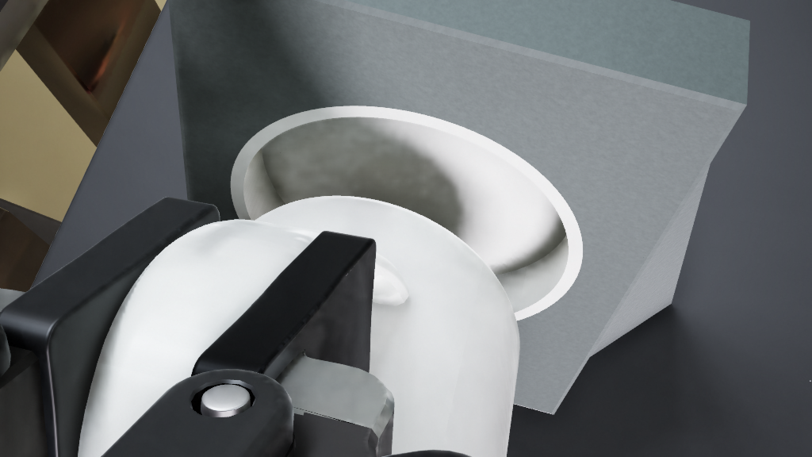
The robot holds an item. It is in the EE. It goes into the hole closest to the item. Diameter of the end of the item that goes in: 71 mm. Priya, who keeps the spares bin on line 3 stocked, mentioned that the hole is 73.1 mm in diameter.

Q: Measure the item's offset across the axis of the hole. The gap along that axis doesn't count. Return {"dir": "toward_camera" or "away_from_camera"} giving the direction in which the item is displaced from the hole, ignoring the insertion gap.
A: {"dir": "away_from_camera"}
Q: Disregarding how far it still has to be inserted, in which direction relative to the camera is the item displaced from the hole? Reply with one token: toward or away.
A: away
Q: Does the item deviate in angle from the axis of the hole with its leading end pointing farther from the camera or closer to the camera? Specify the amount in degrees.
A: Farther, 17°
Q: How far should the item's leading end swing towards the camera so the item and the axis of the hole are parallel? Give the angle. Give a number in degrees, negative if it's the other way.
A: 17
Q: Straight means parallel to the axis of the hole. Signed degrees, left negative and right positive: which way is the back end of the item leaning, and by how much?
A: -4°
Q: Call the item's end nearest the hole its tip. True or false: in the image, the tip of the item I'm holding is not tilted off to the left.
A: True
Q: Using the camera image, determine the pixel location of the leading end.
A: x=368, y=319
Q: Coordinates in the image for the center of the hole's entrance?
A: x=402, y=232
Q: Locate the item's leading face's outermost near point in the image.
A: x=405, y=204
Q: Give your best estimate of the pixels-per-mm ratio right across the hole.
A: 4.5
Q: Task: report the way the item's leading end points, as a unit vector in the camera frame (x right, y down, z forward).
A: [0.24, -0.58, 0.78]
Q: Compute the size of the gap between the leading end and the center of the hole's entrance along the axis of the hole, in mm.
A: 15 mm
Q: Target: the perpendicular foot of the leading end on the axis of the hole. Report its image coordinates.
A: x=387, y=286
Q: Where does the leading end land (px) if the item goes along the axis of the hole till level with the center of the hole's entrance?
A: x=383, y=266
